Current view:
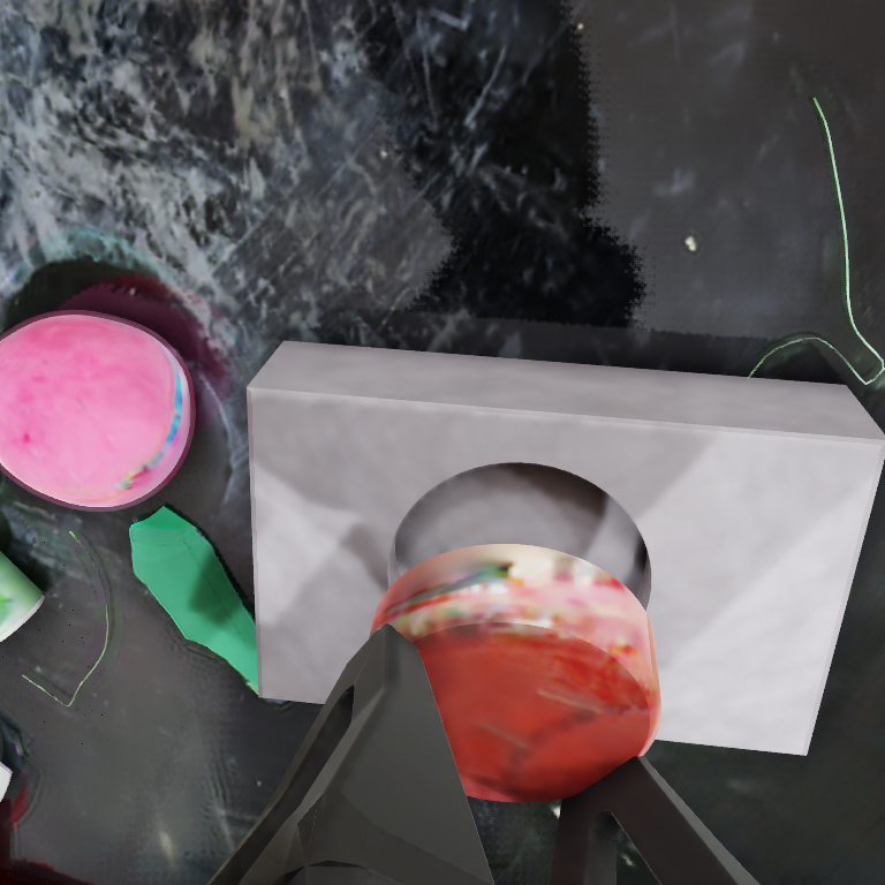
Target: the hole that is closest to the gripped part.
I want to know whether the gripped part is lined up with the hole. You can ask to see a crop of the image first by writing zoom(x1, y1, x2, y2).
zoom(260, 330, 790, 860)
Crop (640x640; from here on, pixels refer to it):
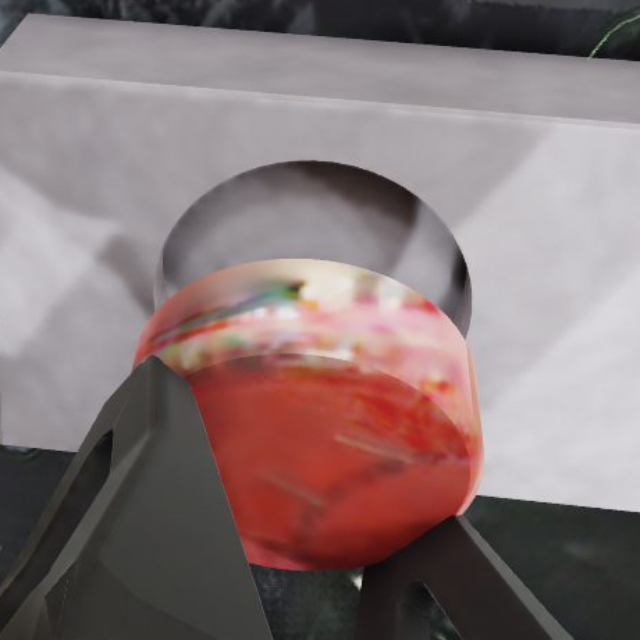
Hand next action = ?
Tilt the gripped part's tail end 12° toward the camera, pivoting on its leading end. Then guide it straight in.
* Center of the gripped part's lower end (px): (303, 375)
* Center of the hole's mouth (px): (310, 304)
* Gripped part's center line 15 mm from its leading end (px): (299, 454)
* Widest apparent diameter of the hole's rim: 319 px
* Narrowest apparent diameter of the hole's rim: 270 px
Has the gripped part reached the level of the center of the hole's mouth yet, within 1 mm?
No
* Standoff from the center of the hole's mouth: 21.3 mm
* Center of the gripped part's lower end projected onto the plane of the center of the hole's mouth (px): (307, 301)
